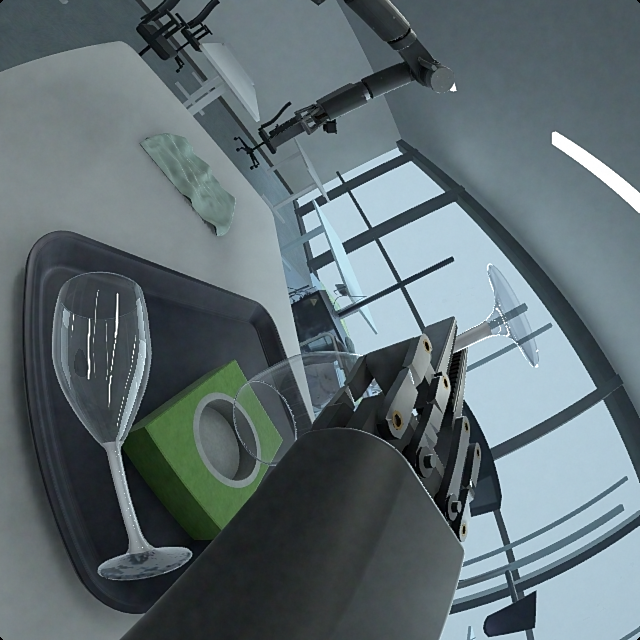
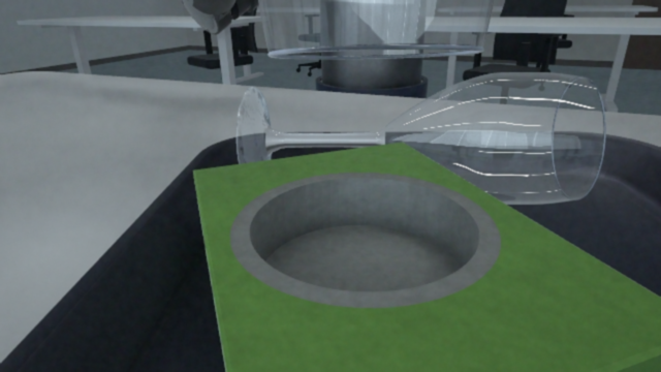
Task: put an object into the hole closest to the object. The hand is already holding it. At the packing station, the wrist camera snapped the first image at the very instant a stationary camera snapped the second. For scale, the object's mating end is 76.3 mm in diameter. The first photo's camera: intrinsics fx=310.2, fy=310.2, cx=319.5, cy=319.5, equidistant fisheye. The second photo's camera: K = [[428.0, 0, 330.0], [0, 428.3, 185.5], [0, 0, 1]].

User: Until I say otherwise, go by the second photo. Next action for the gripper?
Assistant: Tilt the object's tail end 9° toward the viewer, pivoting on its leading end. Move the object 0.003 m to the left and 0.018 m toward the viewer. Then guide it straight in.
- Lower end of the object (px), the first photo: (266, 422)
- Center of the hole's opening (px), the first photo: (230, 439)
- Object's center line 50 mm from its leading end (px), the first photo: (317, 403)
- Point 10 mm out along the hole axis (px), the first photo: (238, 436)
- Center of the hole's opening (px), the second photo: (362, 221)
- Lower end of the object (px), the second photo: (373, 55)
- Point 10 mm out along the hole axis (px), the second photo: (362, 196)
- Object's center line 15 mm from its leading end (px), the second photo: (373, 8)
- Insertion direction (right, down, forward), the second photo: [0.02, 0.91, 0.41]
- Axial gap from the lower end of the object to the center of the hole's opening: 0.055 m
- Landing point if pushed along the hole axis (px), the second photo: (369, 200)
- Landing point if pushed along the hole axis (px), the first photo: (217, 438)
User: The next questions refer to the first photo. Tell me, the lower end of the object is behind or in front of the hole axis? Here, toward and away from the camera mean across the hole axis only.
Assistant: In front
